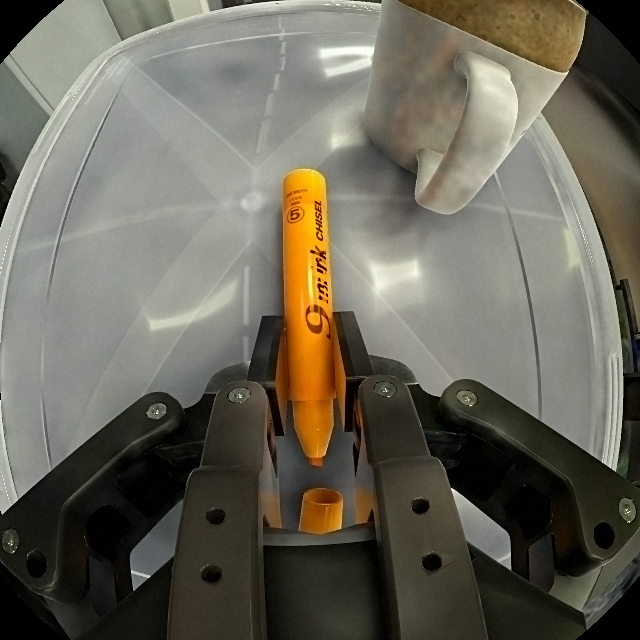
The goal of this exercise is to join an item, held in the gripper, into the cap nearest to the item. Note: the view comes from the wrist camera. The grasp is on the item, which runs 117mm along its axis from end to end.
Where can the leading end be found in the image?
(317, 467)
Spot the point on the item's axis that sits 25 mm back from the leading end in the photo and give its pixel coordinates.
(313, 401)
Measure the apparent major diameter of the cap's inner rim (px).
34
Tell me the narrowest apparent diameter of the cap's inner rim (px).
14
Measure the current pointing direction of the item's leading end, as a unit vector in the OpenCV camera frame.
[0.05, 0.98, -0.19]
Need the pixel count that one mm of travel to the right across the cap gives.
2.5
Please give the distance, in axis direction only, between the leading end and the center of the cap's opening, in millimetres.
16.0
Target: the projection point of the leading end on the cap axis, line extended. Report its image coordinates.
(326, 461)
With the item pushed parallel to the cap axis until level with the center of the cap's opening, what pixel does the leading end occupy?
(314, 504)
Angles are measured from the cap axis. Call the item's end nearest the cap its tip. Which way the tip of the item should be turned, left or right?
It should be turned to the left.
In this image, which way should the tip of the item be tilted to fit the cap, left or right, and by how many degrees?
Left, 7 degrees
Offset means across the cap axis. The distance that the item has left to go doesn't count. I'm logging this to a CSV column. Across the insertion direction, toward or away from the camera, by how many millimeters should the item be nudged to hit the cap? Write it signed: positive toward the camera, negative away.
-8.2
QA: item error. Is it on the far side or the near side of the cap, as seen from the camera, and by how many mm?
Near side, 8.2 mm
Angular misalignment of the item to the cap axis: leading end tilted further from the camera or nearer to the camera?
Nearer
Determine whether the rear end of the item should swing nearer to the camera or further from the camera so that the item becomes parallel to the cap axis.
Nearer
